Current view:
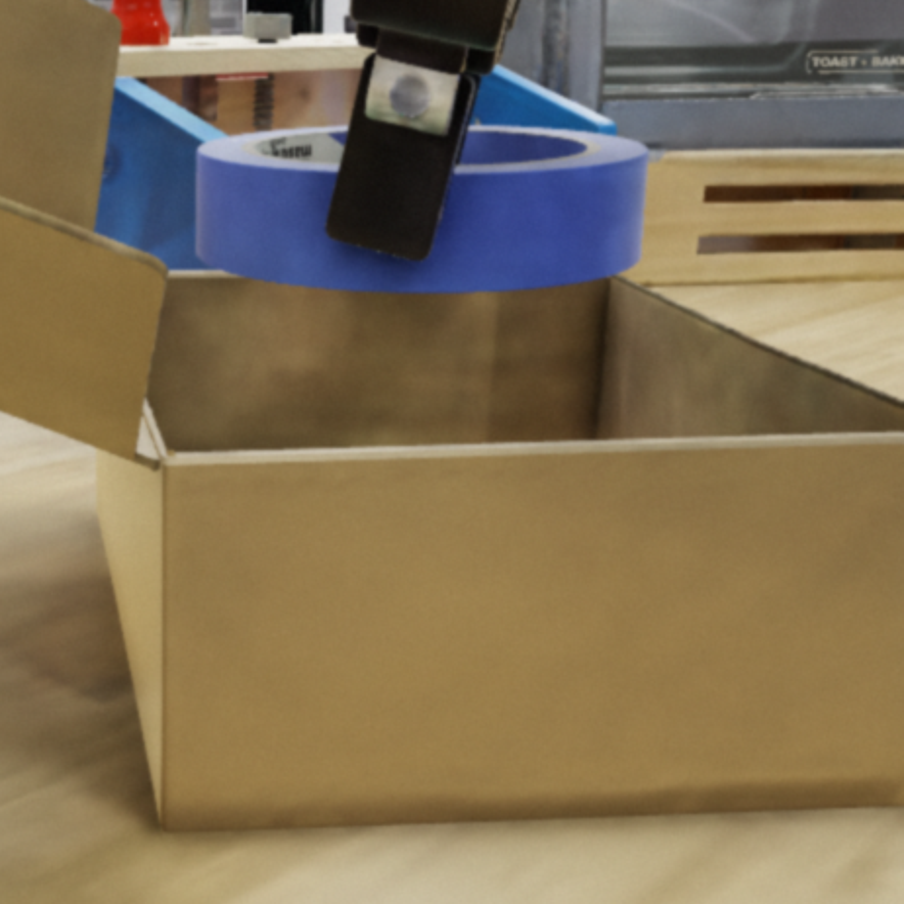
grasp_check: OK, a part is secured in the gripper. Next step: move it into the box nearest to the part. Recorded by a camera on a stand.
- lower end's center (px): (414, 250)
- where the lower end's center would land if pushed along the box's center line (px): (409, 319)
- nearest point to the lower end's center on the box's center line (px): (438, 270)

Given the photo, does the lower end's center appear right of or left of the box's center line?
left
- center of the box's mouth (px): (432, 343)
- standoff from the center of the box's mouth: 0.0165 m
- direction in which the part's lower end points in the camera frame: [0.02, 0.95, 0.30]

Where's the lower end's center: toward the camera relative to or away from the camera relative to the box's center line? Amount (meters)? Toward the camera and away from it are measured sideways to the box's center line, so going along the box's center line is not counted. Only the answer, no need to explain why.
away, 0.0245 m

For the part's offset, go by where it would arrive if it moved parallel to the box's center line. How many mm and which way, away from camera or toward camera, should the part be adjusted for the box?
24.5 mm toward the camera.
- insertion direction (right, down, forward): [-0.02, 0.95, 0.30]

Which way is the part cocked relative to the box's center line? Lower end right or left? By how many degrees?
right, 2 deg

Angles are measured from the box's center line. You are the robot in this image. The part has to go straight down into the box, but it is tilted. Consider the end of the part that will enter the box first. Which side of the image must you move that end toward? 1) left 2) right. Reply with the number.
1
